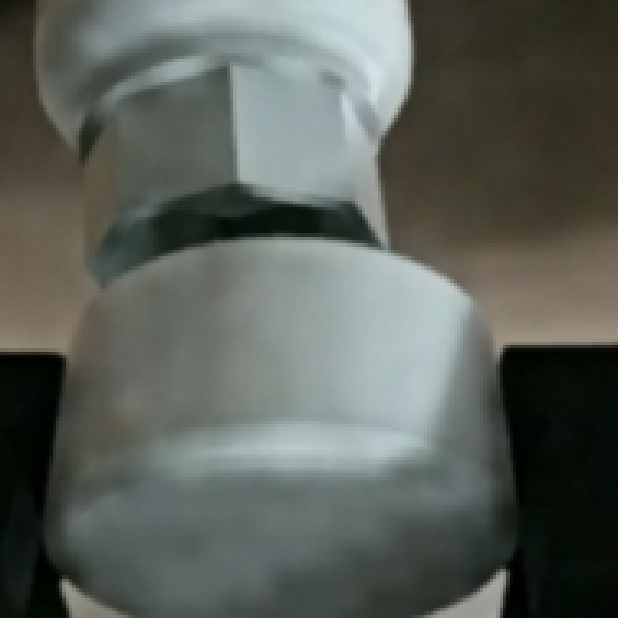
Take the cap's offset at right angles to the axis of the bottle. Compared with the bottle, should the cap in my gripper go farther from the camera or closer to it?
It should go farther from the camera.
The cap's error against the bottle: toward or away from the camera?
Toward
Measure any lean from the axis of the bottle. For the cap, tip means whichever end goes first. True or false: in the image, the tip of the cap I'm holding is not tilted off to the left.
True
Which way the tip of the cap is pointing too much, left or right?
It points too much to the right.
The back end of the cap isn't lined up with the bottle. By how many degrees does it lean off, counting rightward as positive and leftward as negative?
-4°
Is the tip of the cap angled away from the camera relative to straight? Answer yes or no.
yes
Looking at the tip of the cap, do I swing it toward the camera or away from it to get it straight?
Toward
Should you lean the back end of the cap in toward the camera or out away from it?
away
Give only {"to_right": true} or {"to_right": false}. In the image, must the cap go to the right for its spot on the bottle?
{"to_right": false}
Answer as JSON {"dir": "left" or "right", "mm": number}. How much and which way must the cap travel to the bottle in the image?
{"dir": "left", "mm": 3}
